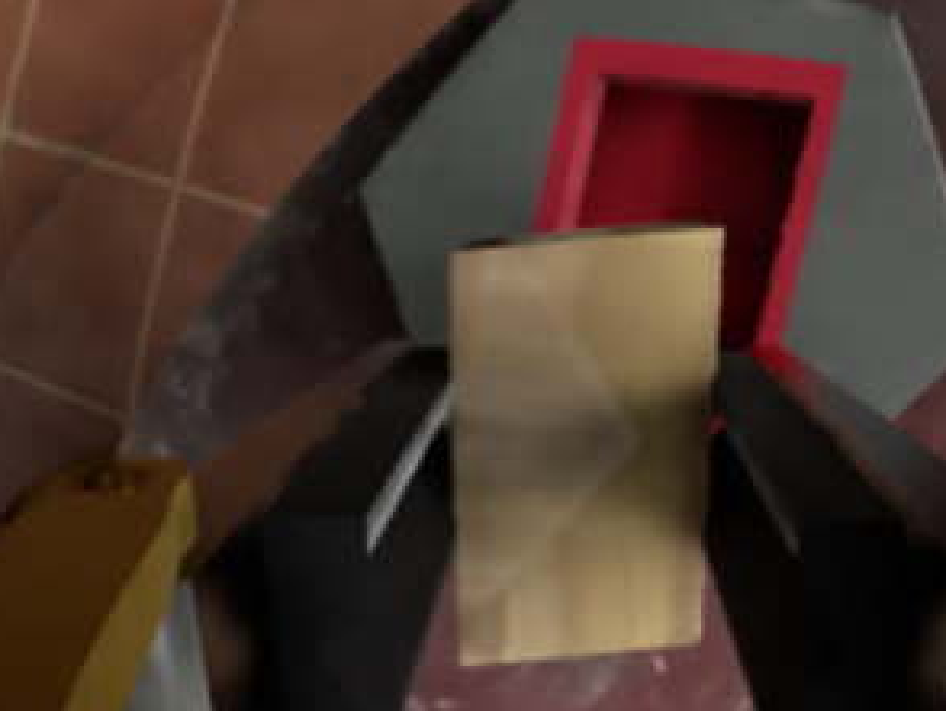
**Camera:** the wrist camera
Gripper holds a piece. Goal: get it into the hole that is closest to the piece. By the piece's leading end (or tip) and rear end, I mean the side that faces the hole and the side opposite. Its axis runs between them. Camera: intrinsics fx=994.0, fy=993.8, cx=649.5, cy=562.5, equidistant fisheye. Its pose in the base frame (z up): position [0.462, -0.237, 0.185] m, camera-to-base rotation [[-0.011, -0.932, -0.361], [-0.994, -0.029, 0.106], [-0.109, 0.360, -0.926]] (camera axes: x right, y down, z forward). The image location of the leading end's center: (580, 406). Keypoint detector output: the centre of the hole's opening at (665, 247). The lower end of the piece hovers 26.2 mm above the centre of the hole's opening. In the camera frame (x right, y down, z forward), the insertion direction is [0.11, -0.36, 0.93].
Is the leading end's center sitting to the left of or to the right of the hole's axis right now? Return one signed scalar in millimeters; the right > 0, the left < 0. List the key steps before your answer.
Leading end at (580, 406), hole at (665, 247)
Gap along the axis ≈ 26.2 mm
Pushed straight in, it lands at (608, 372)
Its miss has a component of 57.5 px to the left
Scale that way ≈ 6.07 px/mm
Offset = 57.5 / 6.07 = 9.5 mm
Final answer: -9.5
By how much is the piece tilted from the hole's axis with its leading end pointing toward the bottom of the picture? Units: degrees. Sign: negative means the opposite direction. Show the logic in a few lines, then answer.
Leading end at (580, 406)
20 mm back along its center line: (580, 440)
If it were straight, that would be at (551, 440)
The difference has a component of 0.3 px toward the bottom of the picture
At about 7.92 px/mm, that's 0.3 / 7.92 = 0.0 mm
Its rear end leans asin(0.0 / 20) = 0° that way
Final answer: 0
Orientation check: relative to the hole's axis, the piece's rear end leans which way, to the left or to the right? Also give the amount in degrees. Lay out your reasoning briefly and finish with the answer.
Leading end at (580, 406)
20 mm back along its center line: (580, 440)
If it were straight, that would be at (551, 440)
The difference has a component of 28.4 px to the right
At about 8.03 px/mm, that's 28.4 / 8.03 = 3.5 mm
Its rear end leans asin(3.5 / 20) = 10° that way, so its leading end points to the left
Final answer: 10° right
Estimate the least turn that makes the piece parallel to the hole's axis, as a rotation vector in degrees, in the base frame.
[-10, 0, 0]
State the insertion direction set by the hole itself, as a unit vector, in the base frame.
[0.00, 0.00, -1.00]
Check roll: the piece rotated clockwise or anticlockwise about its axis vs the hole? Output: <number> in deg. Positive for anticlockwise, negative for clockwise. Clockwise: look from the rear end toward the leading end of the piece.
+10
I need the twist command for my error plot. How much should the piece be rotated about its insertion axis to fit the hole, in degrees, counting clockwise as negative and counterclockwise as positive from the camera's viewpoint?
-10°
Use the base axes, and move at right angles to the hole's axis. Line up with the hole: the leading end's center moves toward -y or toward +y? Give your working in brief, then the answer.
Move to the right ≈ 9.5 mm, along [-0.01, -1.00, 0.00]
Move toward the bottom of the picture ≈ -21.0 mm, along [-1.00, 0.01, 0.00]
y: 9.5 × -1.0 + -21.0 × 0.01 = -9.7 mm
Final answer: -y
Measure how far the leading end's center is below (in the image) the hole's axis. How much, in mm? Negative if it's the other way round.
+21.0
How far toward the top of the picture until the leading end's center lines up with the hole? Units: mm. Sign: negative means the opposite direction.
+21.0
